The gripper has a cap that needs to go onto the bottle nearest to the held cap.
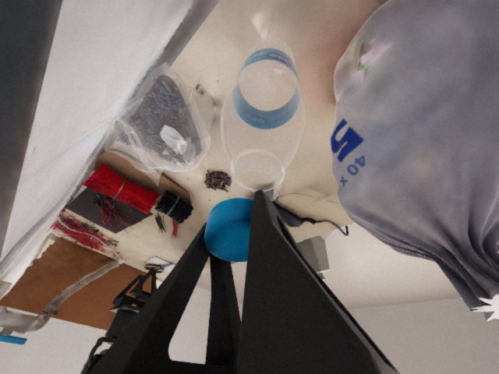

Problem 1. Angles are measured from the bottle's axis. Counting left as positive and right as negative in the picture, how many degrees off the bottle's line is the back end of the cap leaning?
-5.6°
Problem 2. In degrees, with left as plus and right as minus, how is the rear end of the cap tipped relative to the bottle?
-5.6°
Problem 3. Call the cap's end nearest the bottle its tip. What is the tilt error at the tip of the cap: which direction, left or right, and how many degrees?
Left, 5.6°
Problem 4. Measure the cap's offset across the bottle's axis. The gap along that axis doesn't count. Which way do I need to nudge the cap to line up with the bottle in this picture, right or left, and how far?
Right, 6 mm
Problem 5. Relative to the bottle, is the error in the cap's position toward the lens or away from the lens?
Away from the lens
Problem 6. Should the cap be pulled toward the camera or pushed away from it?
pulled
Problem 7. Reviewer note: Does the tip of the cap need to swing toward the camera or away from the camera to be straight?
The tip needs to swing 9.0° toward the camera.
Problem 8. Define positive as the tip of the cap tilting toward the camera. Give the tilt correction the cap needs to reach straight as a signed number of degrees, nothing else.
9.0
